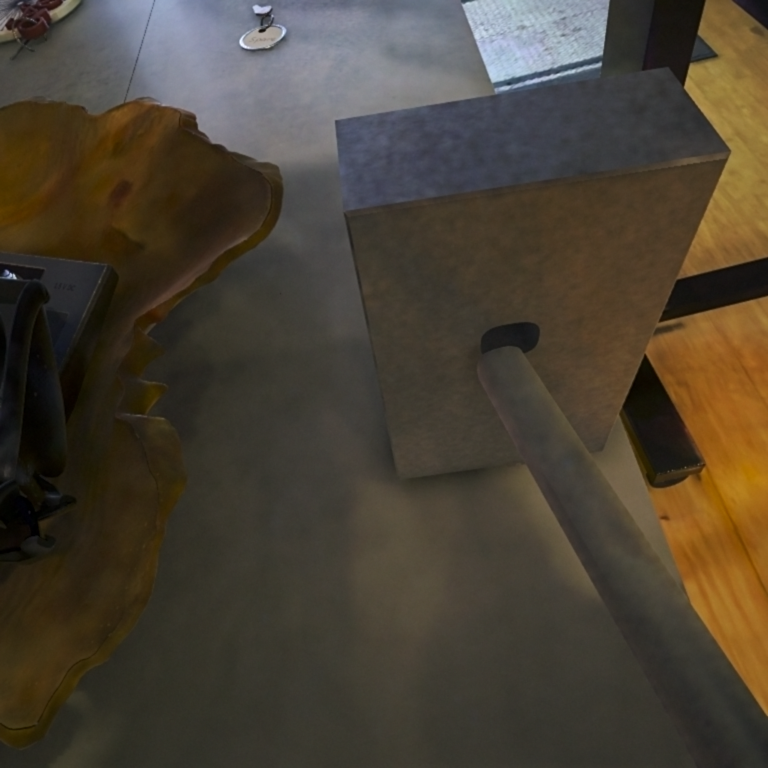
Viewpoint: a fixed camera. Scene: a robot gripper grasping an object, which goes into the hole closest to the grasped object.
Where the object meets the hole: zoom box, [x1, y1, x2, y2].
[360, 280, 600, 520]
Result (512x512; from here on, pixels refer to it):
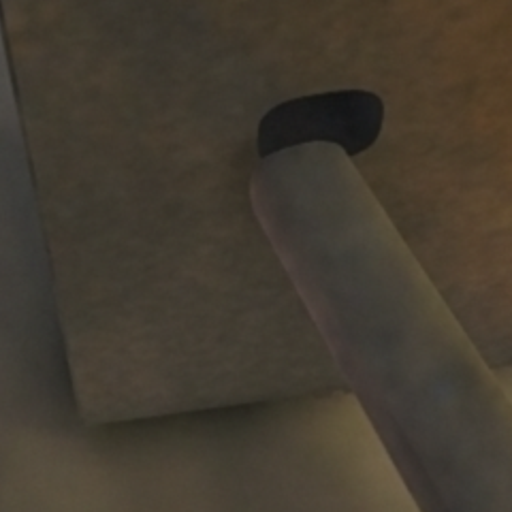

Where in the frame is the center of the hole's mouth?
(319, 129)

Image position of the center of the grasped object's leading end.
(295, 175)

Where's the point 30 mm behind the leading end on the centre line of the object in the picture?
(416, 377)

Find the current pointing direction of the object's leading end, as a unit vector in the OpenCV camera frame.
[-0.20, -0.62, 0.76]

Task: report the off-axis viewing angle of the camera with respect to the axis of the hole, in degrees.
54 degrees

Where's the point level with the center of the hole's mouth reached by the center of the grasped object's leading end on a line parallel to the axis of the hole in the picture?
(284, 135)

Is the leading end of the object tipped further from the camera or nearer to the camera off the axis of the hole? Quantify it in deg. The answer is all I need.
further, 13 degrees

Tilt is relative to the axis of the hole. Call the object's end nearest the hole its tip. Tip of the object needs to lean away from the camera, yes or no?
No

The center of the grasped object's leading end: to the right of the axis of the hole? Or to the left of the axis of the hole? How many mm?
left, 4 mm

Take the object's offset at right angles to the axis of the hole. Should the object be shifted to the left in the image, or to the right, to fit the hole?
It should be shifted to the right.

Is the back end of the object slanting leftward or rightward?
It slants rightward.

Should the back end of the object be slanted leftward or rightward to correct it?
It should be slanted leftward.
